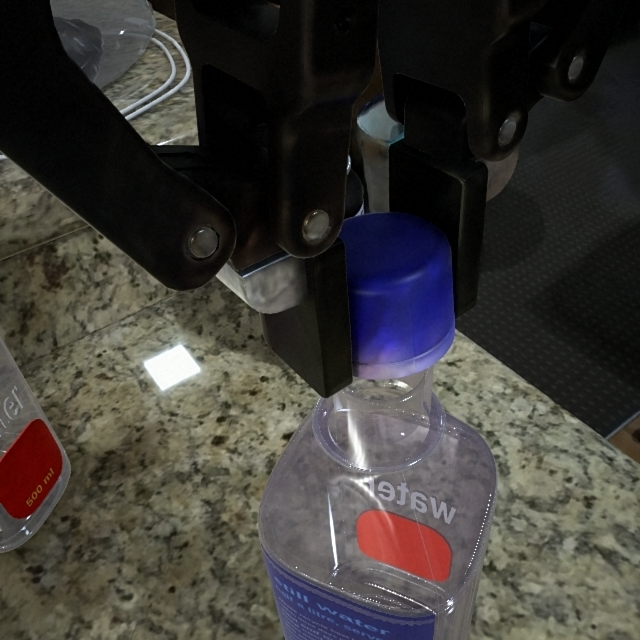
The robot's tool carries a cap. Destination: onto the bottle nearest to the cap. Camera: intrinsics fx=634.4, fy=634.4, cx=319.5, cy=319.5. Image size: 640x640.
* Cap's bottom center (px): (384, 332)
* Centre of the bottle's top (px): (377, 363)
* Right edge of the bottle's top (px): (434, 363)
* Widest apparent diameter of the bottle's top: 111 px
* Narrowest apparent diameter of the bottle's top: 80 px
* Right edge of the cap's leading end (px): (454, 328)
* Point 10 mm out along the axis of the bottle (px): (377, 331)
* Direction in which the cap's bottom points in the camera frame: [0.15, 0.78, 0.61]
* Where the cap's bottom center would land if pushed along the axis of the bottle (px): (384, 355)
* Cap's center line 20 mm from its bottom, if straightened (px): (384, 261)
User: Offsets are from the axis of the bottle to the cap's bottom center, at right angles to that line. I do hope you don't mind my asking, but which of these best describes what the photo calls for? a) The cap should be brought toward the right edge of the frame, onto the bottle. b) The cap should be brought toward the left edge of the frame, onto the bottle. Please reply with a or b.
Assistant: b
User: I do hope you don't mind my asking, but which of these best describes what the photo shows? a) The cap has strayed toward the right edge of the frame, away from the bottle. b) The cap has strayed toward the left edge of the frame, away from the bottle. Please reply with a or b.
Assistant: a
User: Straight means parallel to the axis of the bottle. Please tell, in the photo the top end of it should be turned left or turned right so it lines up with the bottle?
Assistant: right
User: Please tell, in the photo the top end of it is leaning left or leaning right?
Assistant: left
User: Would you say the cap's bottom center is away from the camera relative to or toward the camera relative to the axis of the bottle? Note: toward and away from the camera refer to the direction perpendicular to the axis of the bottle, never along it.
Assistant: Away
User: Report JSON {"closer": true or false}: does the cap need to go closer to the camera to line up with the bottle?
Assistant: {"closer": true}
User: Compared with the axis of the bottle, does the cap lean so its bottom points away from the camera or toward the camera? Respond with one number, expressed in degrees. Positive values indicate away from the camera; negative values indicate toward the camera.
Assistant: -4
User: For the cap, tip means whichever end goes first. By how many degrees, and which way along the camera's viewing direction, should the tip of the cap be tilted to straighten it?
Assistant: 4° away from the camera
